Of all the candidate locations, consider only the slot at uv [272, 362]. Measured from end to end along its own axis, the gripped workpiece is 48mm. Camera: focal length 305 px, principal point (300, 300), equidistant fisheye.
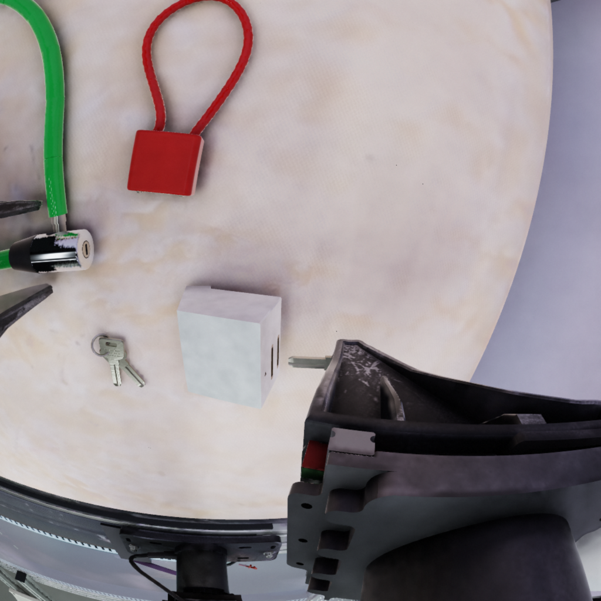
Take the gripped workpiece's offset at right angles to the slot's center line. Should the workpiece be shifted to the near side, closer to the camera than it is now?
No

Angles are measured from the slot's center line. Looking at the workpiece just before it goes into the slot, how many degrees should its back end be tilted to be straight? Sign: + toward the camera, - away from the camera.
+9°

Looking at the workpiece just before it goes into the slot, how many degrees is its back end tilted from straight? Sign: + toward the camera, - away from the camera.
-9°

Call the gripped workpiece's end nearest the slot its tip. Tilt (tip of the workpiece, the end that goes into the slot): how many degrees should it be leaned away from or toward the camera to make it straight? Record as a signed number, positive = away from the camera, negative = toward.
9°

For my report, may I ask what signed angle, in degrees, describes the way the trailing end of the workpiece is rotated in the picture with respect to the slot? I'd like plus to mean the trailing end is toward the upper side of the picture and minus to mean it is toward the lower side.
+6°

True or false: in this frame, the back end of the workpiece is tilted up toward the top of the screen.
True

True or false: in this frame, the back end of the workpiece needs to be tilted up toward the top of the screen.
False

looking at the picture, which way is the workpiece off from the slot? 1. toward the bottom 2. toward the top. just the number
2

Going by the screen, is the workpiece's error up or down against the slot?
The error is up on the screen.

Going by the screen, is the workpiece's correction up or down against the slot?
The correction is down on the screen.
